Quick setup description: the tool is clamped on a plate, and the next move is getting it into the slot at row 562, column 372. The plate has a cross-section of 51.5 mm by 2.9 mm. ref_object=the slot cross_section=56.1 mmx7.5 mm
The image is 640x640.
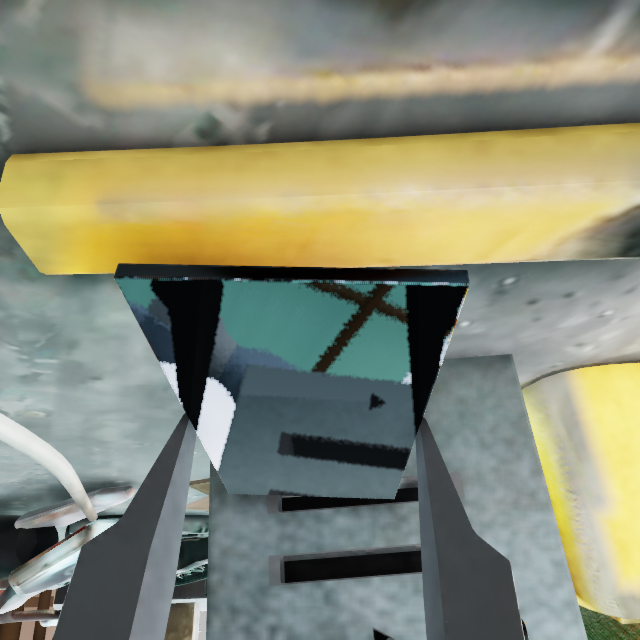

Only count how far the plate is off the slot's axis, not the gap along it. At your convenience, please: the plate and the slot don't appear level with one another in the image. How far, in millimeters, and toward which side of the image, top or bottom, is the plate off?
Toward the top, 19.5 mm

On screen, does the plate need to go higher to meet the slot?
No

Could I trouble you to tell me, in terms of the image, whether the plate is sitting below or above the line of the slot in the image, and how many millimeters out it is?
Above, 19.5 mm

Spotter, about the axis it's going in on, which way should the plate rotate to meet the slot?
Counterclockwise

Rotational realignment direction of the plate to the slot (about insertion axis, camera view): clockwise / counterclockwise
counterclockwise

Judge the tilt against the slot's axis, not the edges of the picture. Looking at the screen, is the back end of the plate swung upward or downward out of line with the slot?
upward

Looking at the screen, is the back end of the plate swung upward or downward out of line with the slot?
upward

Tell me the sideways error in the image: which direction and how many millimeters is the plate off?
Left, 18.5 mm
